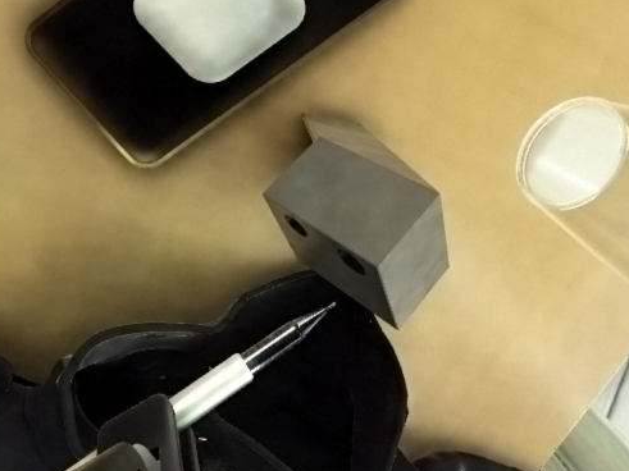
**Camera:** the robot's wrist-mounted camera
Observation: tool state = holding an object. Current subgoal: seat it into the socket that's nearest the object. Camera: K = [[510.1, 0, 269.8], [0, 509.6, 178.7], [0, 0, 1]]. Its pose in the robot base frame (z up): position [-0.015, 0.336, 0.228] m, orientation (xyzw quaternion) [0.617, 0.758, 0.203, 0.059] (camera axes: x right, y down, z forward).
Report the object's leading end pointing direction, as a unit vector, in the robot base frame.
[-0.57, 0.77, -0.27]
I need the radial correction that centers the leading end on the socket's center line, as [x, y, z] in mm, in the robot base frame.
[1.9, -2.3, -6.4]
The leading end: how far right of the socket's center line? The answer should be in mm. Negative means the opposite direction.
4.8
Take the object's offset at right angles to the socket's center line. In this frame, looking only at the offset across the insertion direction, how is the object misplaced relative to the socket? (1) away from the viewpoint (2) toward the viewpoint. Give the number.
2
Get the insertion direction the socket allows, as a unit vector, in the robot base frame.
[-0.67, 0.61, -0.41]
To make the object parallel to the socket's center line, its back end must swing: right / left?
Right
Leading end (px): [335, 303]
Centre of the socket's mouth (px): [351, 262]
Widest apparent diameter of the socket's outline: 33 px
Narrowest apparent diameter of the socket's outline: 9 px
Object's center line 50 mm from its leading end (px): [202, 396]
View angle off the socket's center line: 74°
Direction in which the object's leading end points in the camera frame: [0.83, -0.51, 0.23]
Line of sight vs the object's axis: 78°
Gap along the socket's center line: 15.6 mm
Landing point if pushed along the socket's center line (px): [365, 268]
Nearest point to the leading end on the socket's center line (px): [322, 295]
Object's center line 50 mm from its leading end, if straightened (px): [226, 428]
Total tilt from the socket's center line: 13°
